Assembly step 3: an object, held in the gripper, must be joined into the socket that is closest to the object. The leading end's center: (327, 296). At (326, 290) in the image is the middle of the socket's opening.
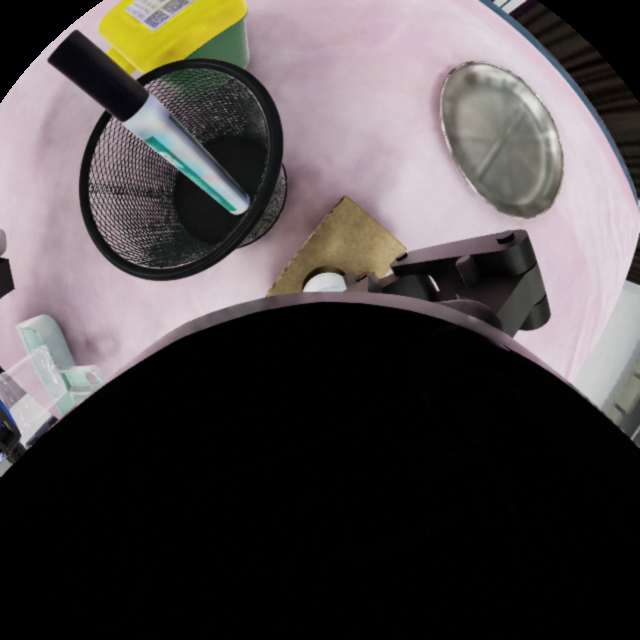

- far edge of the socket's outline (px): (333, 313)
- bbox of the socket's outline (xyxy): [301, 265, 351, 313]
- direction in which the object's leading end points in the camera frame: [-0.09, -0.51, 0.86]
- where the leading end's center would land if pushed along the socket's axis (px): (327, 293)
